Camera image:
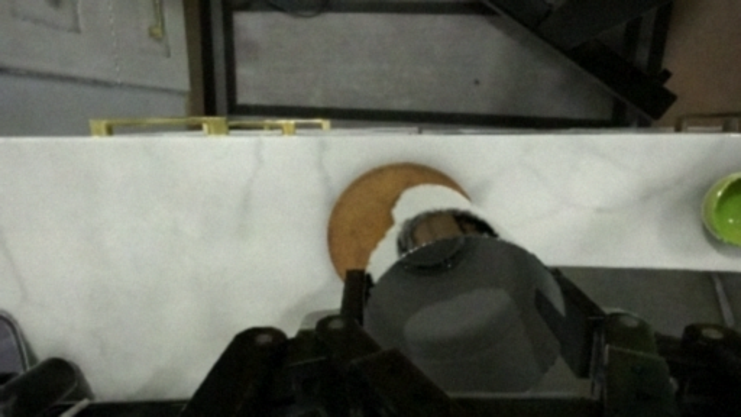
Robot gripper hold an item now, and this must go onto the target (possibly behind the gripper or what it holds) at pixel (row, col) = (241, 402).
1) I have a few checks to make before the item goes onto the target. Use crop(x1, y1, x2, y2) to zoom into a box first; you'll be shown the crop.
crop(220, 17, 620, 417)
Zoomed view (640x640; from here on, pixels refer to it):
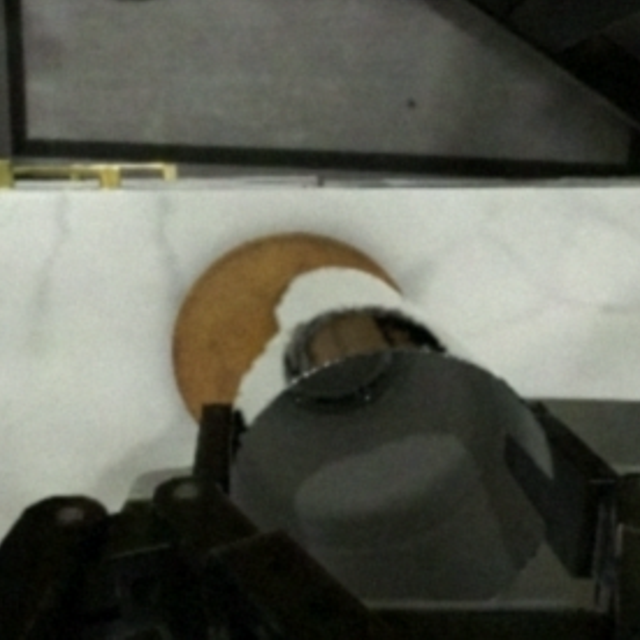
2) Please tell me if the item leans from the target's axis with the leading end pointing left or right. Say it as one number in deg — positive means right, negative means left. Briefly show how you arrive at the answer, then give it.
Leading end at [329, 341]
50 mm back along its center line: [352, 403]
If it were straight, that would be at [330, 385]
The difference has a component of 22.5 px right
At about 3.71 px/mm, that's 22.5 / 3.71 = 6.1 mm
Its tail end leans asin(6.1 / 50) = 7° that way, so its leading end points left
Final answer: -7
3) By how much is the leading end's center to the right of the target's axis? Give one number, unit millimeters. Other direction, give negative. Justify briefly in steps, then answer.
Leading end at [329, 341], target at [292, 358]
Gap along the axis ≈ 35.1 mm
Pushed straight on, it lands at [328, 319]
Its miss has a component of 35.3 px right
Scale that way ≈ 2.53 px/mm
Offset = 35.3 / 2.53 = 14.0 mm
Final answer: 14.0
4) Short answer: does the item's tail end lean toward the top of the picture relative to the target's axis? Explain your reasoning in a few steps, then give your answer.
Leading end at [329, 341]
50 mm back along its center line: [352, 403]
If it were straight, that would be at [330, 385]
The difference has a component of 17.2 px toward the bottom of the picture
At about 3.52 px/mm, that's 17.2 / 3.52 = 4.9 mm
Its tail end leans asin(4.9 / 50) = 6° that way, so its leading end points toward the top of the picture
Final answer: no
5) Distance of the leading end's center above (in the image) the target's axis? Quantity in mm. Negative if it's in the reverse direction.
16.3
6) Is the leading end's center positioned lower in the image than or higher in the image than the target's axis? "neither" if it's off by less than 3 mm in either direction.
higher
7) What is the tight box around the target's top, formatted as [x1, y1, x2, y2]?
[171, 234, 418, 472]
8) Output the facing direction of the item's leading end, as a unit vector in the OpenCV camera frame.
[0.00, -0.29, 0.96]
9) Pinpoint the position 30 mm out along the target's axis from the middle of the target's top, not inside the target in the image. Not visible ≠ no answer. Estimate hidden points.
[288, 381]
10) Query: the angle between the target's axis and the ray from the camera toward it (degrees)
16°
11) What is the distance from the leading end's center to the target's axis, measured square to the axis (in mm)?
21.5 mm
